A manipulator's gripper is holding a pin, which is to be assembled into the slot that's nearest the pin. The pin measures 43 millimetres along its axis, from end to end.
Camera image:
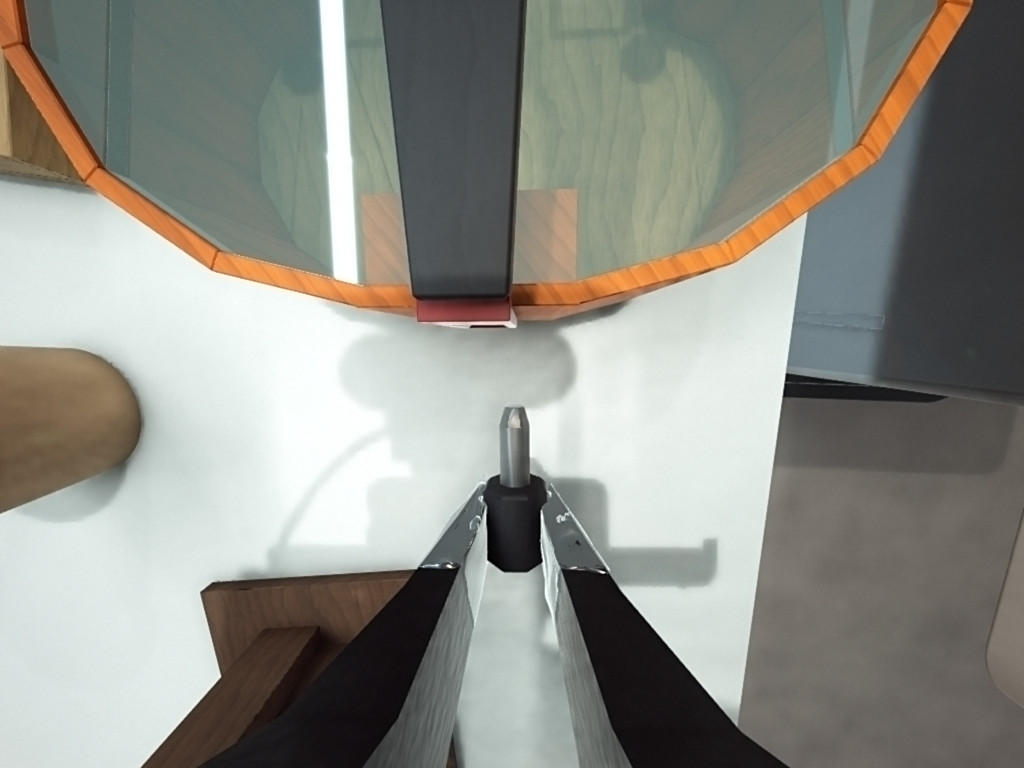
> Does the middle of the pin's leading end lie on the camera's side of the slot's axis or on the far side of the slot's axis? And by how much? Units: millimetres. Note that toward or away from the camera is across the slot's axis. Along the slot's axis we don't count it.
Can't tell exactly from this view: somewhere between 4 mm to the camera's side and 16 mm to the far side. A closer look or another angle would help.
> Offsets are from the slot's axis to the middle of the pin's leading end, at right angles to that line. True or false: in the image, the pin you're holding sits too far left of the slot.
False
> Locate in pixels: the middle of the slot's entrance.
x=482, y=326
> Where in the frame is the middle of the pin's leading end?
x=514, y=405
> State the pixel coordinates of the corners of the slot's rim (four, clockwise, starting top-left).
x=452, y=325, x=499, y=324, x=505, y=326, x=470, y=327
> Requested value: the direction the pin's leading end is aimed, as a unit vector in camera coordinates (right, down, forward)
[-0.01, -0.99, -0.12]
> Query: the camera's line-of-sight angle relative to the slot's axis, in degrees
89 deg
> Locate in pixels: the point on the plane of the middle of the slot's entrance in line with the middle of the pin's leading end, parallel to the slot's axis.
x=513, y=325
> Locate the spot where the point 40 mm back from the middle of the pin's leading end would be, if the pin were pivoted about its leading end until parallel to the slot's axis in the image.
x=516, y=543
